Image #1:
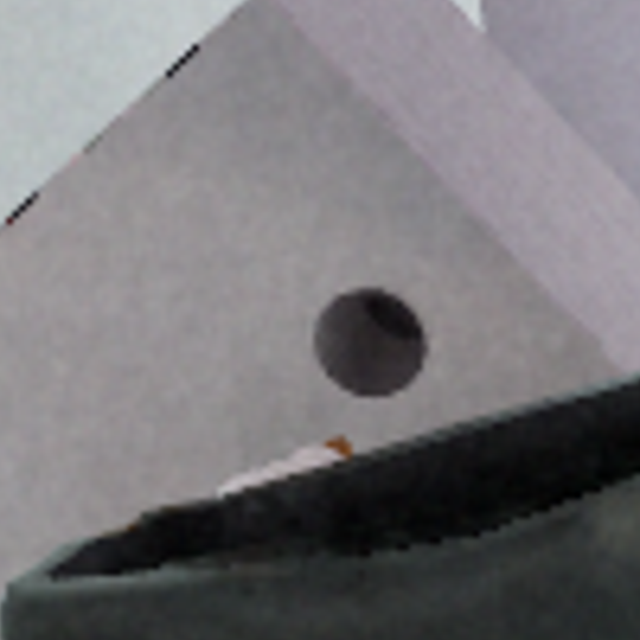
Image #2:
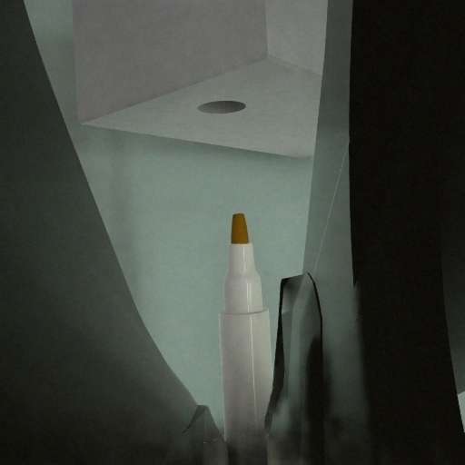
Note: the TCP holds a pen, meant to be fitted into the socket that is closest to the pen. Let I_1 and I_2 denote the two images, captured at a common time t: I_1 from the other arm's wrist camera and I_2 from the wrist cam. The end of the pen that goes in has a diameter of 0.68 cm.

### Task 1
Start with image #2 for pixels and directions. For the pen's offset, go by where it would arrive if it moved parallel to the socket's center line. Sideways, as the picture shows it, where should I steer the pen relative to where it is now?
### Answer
Further left
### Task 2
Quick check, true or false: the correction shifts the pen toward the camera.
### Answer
False
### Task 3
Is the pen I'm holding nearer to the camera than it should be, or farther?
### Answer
It's nearer than it should be.
